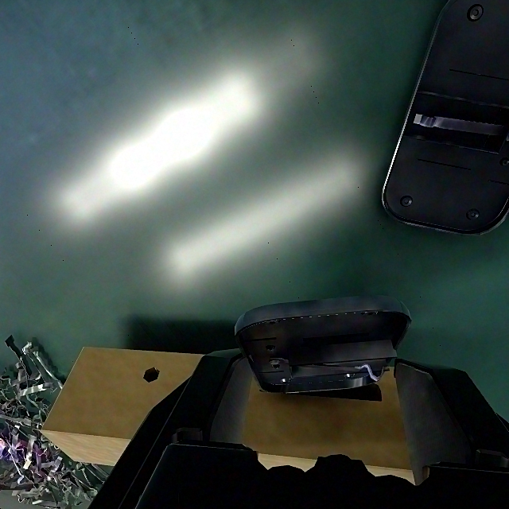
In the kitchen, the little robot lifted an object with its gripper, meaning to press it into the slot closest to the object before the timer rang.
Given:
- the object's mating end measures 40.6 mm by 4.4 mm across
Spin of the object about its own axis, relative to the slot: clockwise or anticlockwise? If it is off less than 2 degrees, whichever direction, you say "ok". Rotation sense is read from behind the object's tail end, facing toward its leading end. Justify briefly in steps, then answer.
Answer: Across its leading end, its midline runs from (276, 388) to (359, 382)
Matched to the slot, that would run from (276, 381) to (360, 388)
So it's rolled about 9° anticlockwise
Answer: anticlockwise
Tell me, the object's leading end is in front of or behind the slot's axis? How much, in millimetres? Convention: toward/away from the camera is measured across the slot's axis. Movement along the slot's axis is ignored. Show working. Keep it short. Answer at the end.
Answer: Leading end at (317, 385), slot at (319, 387)
Gap along the axis ≈ 1.2 mm
Pushed straight in, it lands at (317, 386)
Its miss has a component of 0.7 px away from the viewer
Scale that way ≈ 2.58 px/mm
Offset = 0.7 / 2.58 = 0.3 mm
Answer: 0.3 mm behind
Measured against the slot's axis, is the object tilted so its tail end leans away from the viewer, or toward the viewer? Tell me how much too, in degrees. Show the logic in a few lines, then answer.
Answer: Leading end at (317, 385)
50 mm back along its center line: (319, 337)
If it were straight, that would be at (317, 295)
The difference has a component of 38.4 px toward the viewer
At about 3.06 px/mm, that's 38.4 / 3.06 = 12.5 mm
Its tail end leans asin(12.5 / 50) = 14° that way, so its leading end points away from the viewer
Answer: 14 degrees toward
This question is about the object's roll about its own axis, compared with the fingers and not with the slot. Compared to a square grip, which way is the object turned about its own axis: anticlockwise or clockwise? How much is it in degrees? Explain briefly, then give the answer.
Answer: Across its leading end, its midline runs from (276, 388) to (359, 382)
Square in the fingers, that would run from (276, 382) to (360, 387)
So it's rolled about 8° anticlockwise
Answer: 8 degrees anticlockwise
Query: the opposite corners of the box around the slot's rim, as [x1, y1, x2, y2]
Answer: [259, 375, 381, 400]
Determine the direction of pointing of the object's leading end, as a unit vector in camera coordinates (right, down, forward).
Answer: [0.13, 0.52, 0.84]
